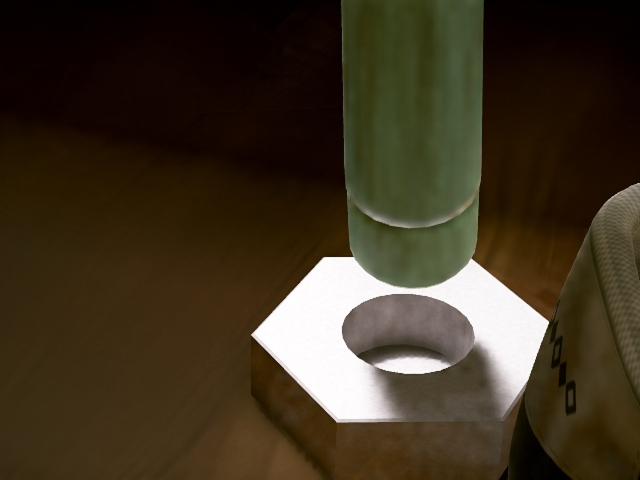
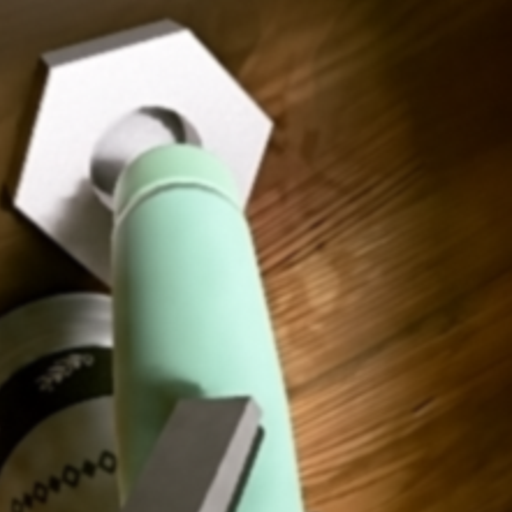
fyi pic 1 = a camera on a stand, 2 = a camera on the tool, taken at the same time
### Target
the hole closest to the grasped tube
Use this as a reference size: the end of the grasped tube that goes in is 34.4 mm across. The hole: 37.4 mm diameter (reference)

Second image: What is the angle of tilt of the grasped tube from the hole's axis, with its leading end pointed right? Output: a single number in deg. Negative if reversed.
14
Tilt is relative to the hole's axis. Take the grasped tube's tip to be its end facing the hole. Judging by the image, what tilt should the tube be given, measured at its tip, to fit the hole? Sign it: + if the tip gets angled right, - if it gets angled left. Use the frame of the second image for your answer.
-14°
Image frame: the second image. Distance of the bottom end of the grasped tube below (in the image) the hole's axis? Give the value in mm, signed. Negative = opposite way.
0
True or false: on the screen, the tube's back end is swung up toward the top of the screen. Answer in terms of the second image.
False
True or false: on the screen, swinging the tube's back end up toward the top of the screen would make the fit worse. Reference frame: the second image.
False
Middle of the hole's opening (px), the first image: (408, 332)
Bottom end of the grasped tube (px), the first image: (412, 243)
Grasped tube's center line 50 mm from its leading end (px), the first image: (412, 112)
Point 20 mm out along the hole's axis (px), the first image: (412, 274)
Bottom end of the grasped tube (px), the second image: (175, 196)
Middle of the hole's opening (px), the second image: (147, 163)
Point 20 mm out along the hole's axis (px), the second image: (165, 184)
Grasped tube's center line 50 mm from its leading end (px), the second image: (187, 296)
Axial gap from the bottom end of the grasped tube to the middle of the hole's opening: 30 mm
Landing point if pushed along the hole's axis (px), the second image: (146, 162)
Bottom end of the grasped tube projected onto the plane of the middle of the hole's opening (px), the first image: (406, 332)
